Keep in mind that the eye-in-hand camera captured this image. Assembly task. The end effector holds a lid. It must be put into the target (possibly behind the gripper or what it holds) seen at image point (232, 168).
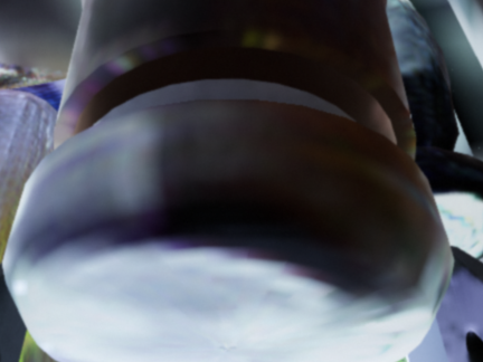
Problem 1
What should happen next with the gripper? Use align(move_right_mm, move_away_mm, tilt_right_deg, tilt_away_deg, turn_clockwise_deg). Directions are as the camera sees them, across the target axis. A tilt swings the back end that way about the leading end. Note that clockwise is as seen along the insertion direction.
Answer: align(1.6, -0.7, -1, -1, 0)
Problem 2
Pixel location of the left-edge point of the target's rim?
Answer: (73, 166)
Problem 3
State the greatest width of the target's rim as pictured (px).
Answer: 323
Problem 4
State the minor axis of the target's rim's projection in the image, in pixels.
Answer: 204
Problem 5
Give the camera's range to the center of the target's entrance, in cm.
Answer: 12.4 cm
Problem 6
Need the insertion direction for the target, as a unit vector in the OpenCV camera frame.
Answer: [0.03, -0.67, 0.74]
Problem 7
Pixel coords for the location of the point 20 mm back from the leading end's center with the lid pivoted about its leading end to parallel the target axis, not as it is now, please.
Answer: (224, 271)
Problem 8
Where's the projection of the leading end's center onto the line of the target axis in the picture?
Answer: (232, 183)
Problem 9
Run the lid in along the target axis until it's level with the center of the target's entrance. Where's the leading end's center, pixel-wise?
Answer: (225, 170)
